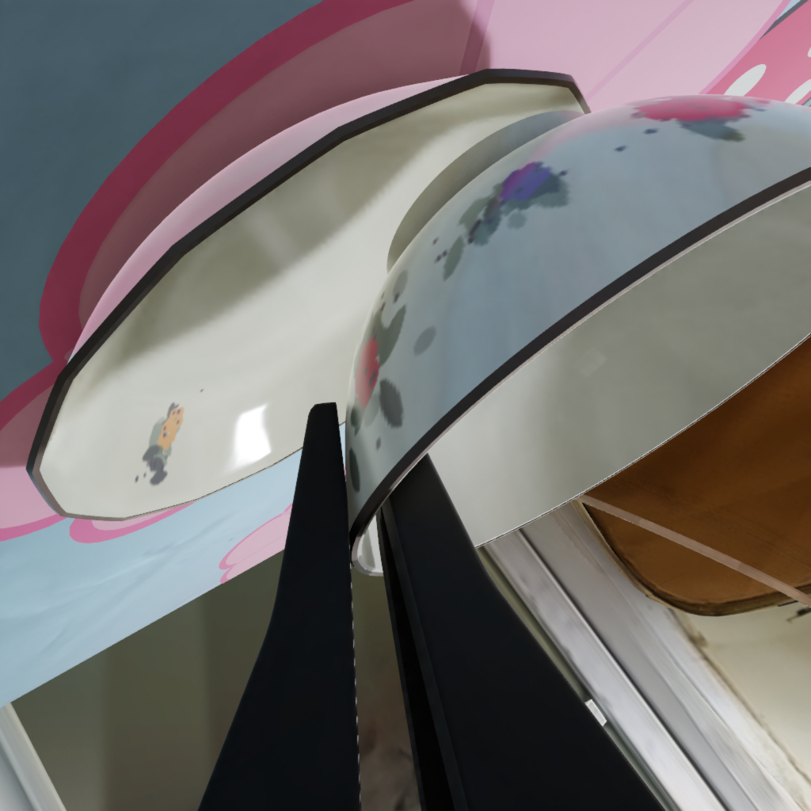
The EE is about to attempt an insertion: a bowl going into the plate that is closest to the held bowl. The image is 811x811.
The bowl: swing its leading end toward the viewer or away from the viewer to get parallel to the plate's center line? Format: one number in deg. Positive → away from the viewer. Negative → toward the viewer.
-10
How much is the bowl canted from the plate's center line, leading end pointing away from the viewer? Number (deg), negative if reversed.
10
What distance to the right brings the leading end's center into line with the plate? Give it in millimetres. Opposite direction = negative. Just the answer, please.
-32.8
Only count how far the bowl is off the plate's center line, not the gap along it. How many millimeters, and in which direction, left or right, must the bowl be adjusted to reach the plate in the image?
32.8 mm, left
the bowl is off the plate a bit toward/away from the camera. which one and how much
toward, 16.5 mm
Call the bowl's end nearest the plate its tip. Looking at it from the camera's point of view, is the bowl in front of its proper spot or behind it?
front
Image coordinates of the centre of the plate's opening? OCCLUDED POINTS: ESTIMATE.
(344, 336)
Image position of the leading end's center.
(497, 217)
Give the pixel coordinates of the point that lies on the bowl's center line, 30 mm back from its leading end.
(608, 366)
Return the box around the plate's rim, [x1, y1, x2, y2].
[47, 87, 586, 515]
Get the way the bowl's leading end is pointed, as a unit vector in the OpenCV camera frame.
[-0.49, -0.80, 0.36]
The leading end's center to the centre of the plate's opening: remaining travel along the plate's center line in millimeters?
6.3 mm
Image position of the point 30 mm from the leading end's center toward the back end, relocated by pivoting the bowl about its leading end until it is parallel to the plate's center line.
(620, 364)
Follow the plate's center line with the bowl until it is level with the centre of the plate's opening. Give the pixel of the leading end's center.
(473, 188)
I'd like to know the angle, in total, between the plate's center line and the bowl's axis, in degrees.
11°
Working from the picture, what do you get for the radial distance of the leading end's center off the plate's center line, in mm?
36.7 mm
